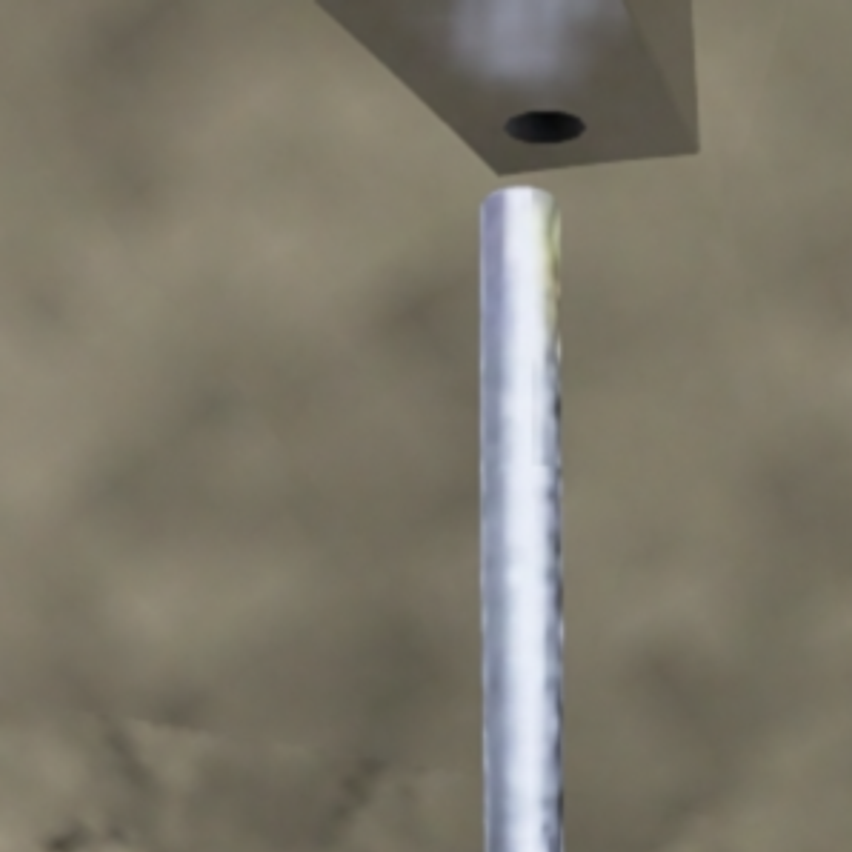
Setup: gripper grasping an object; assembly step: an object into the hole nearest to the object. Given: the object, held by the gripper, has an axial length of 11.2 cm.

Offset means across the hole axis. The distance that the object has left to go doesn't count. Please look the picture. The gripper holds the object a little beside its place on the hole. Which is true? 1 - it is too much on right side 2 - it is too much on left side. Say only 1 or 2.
2
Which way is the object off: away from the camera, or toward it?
toward
